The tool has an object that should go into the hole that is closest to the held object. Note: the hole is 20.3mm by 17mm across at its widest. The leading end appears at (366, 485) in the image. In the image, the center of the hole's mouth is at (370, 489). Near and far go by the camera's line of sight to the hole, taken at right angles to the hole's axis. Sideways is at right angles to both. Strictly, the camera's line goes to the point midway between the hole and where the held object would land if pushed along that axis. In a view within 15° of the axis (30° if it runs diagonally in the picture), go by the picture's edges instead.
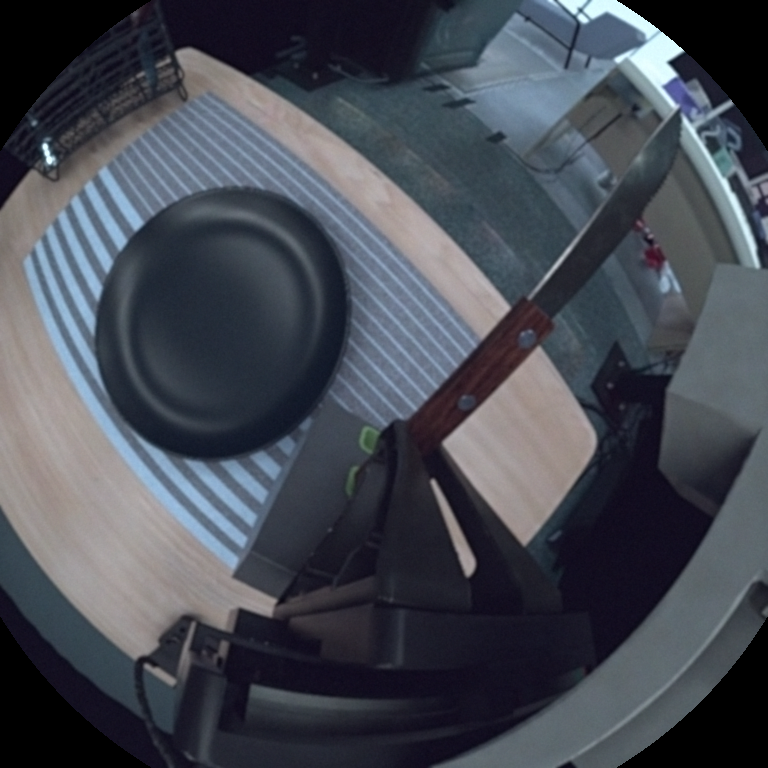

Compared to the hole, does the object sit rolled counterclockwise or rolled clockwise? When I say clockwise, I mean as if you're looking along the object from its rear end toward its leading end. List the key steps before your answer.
Across its leading end, its midline runs from (352, 481) to (380, 490)
Matched to the hole, that would run from (353, 478) to (379, 492)
So it's rolled about 13° counterclockwise
=> counterclockwise

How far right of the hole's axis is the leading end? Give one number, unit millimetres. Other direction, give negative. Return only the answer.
-2.6

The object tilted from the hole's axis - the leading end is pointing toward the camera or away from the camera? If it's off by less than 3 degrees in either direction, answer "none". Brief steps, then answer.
Leading end at (366, 485)
50 mm back along its center line: (439, 417)
If it were straight, that would be at (439, 410)
The difference has a component of 4.3 px toward the camera
At about 1.16 px/mm, that's 4.3 / 1.16 = 3.7 mm
Its rear end leans asin(3.7 / 50) = 4° that way, so its leading end points away from the camera
=> away

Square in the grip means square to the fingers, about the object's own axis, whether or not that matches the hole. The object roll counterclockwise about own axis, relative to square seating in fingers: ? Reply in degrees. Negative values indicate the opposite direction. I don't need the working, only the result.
+5

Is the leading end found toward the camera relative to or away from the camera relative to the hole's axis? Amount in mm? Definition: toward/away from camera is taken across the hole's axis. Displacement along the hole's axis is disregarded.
toward, 7.1 mm

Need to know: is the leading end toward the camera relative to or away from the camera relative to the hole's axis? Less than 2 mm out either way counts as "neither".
toward
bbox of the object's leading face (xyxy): [352, 473, 380, 498]
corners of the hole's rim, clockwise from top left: (355, 467), (390, 486), (386, 512), (348, 493)
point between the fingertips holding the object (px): (409, 437)
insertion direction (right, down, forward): [-0.54, 0.71, 0.45]
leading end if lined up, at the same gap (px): (378, 482)
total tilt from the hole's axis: 5 degrees
